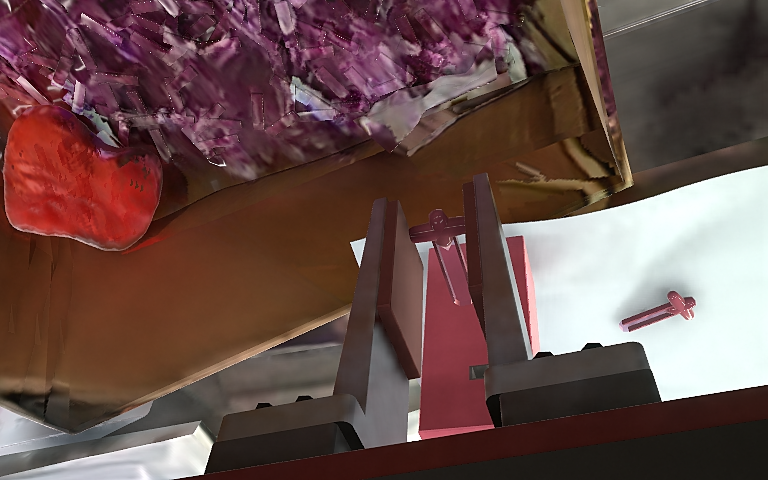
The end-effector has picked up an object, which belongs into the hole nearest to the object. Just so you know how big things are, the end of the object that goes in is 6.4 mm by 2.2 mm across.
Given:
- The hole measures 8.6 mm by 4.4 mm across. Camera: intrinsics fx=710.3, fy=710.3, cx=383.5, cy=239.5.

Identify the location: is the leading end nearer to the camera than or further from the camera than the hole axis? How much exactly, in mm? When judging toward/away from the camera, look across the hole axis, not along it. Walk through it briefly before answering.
Leading end at [465, 303], hole at [485, 371]
Gap along the axis ≈ 34.6 mm
Pushed straight in, it lands at [489, 375]
Its miss has a component of 4.8 px nearer to the camera
Scale that way ≈ 2.63 px/mm
Offset = 4.8 / 2.63 = 1.8 mm
Final answer: 1.8 mm nearer
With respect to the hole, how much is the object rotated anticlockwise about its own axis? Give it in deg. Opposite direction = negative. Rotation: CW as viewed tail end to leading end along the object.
1
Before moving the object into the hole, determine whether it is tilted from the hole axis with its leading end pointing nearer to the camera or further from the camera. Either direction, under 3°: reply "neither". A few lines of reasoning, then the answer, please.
If it were straight, the object would be seen about 43° from end-on
It's seen about 52° from end-on
Its tail end leans 52 - 43 = 9° further from the camera, so its leading end points nearer to the camera
Final answer: nearer
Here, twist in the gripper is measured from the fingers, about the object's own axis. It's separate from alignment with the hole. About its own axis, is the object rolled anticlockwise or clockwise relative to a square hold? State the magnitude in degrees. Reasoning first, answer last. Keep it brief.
Across its leading end, its midline runs from [455, 304] to [475, 301]
Square in the fingers, that would run from [455, 305] to [475, 301]
So it's rolled about 2° clockwise
Final answer: 2° clockwise
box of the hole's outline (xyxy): [472, 364, 499, 378]
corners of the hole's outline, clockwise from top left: [472, 367], [499, 364], [499, 375], [472, 378]
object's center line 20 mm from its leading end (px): [446, 246]
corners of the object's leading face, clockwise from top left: [456, 302], [475, 299], [475, 303], [455, 307]
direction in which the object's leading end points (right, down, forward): [0.31, 0.80, 0.52]
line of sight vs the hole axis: 37°
